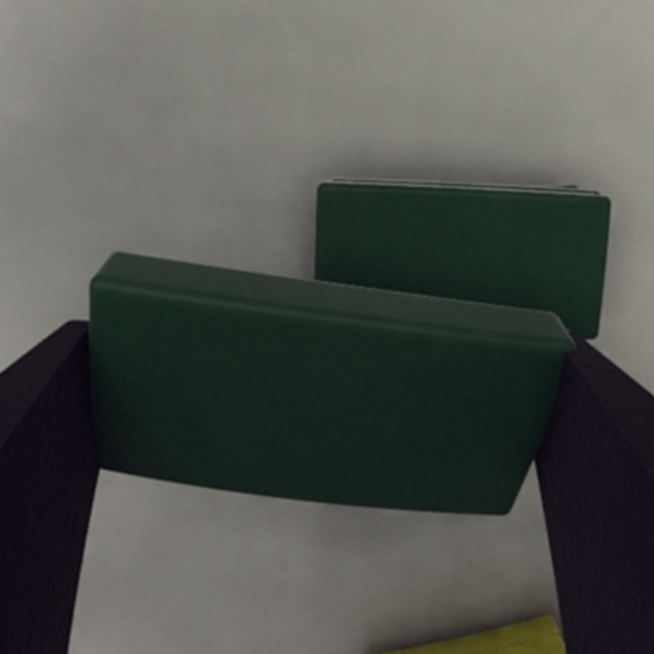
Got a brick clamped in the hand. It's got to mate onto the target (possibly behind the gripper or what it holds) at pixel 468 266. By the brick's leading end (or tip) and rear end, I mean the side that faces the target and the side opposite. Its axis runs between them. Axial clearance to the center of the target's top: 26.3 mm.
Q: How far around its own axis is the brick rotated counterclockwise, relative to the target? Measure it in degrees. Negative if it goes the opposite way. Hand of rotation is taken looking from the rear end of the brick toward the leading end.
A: -7

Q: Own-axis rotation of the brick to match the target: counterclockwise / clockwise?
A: Counterclockwise

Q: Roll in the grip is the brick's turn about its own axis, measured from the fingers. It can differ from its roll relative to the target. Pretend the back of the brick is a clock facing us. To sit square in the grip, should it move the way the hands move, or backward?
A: It should move backward, 7°.

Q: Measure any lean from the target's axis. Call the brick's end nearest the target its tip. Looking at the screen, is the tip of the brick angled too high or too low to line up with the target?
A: Too high

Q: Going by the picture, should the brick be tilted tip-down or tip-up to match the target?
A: tip-down

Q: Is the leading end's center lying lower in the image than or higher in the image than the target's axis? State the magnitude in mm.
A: 6.3 mm lower
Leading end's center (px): (322, 378)
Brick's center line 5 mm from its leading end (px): (322, 409)
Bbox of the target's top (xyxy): [310, 180, 615, 343]
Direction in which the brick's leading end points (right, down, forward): [-0.03, -0.37, 0.93]
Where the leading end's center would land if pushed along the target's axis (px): (323, 313)
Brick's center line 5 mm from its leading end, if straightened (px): (322, 396)
